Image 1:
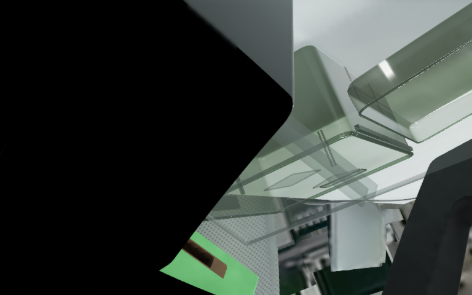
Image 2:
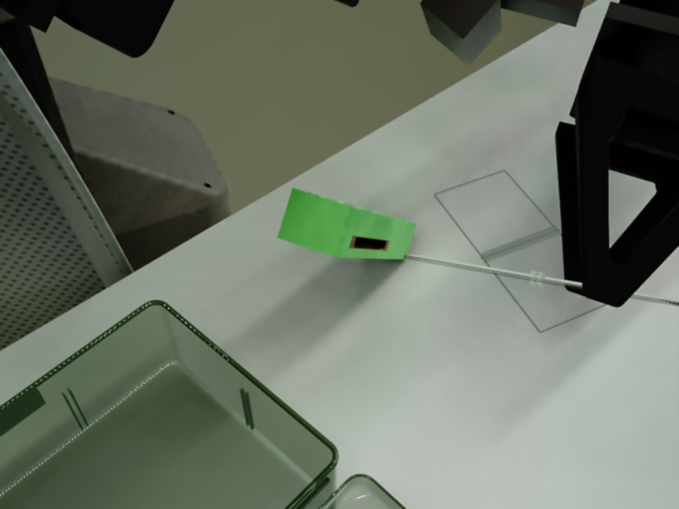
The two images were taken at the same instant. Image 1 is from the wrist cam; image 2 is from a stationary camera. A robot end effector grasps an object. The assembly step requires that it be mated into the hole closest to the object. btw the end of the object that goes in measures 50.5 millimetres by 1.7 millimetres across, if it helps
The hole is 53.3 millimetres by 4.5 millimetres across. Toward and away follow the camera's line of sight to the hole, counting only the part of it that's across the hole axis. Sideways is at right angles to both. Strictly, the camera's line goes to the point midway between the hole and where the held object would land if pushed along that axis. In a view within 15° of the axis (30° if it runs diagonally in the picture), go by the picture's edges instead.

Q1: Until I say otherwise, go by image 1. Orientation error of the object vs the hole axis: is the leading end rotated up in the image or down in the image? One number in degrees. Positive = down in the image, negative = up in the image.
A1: 0

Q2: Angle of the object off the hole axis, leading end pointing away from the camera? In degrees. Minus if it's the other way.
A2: 9

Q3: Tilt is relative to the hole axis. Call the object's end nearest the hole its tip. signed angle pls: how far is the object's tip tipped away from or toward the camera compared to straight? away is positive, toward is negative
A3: +9°

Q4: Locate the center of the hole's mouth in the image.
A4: [152, 220]

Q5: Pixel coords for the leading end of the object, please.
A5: [184, 200]

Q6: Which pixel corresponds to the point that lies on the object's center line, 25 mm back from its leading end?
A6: [225, 175]

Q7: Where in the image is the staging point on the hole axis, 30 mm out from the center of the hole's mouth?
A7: [204, 187]

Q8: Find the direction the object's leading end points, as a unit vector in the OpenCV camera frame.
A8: [-0.52, 0.36, 0.78]

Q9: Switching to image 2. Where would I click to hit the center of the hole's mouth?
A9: [371, 243]

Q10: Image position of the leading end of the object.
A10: [411, 256]

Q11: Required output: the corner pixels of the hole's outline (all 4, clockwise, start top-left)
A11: [356, 237], [386, 241], [383, 249], [353, 247]

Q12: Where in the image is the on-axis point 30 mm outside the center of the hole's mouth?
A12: [434, 264]

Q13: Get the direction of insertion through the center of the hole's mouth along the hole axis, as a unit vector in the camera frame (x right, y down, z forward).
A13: [-0.91, -0.31, 0.29]

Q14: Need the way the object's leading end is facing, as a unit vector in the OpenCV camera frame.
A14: [-0.96, -0.17, 0.22]

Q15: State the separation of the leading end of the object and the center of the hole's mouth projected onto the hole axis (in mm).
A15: 19

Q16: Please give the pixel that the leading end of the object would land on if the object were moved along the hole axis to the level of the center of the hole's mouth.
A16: [371, 243]

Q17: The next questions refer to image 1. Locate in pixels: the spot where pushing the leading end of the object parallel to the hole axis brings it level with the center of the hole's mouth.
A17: [152, 220]
